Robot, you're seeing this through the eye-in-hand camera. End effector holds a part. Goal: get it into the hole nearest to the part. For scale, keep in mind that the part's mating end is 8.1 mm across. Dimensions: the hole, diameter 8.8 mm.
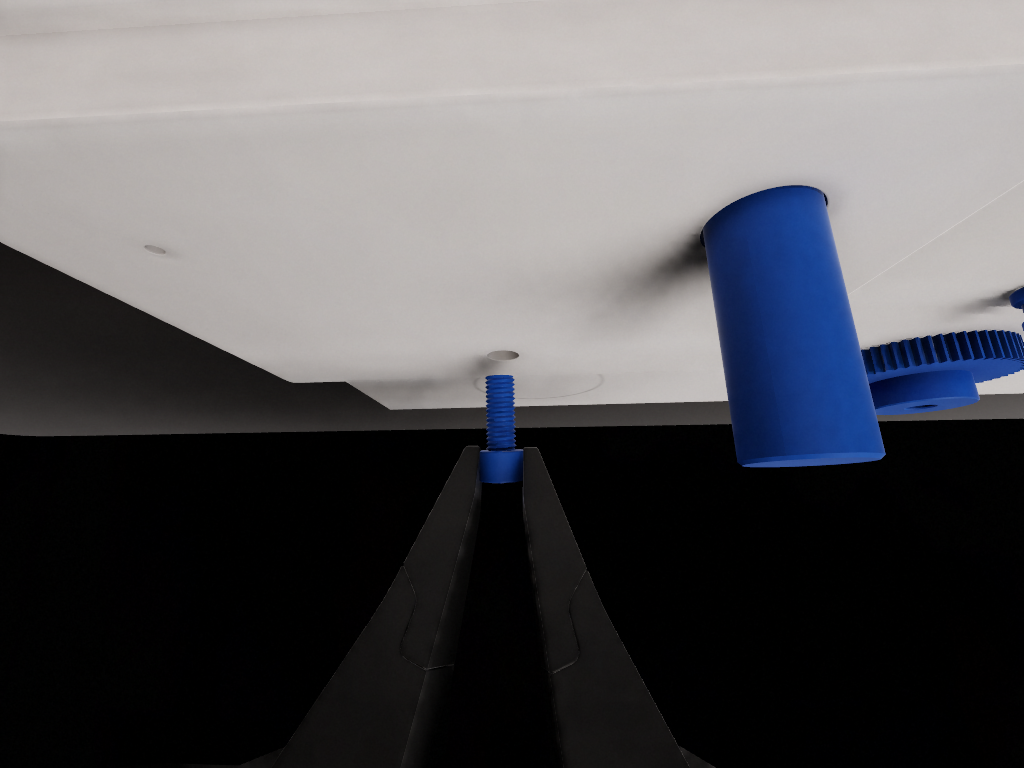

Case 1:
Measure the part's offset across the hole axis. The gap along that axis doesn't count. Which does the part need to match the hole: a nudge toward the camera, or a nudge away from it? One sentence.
It needs a nudge away from the camera.
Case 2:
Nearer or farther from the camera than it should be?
nearer
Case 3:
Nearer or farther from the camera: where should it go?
farther
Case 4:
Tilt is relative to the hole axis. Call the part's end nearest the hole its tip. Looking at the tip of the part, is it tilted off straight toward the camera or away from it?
Toward
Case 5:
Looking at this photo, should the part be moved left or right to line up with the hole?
It should be moved right.
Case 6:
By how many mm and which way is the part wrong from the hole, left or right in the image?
1 mm left
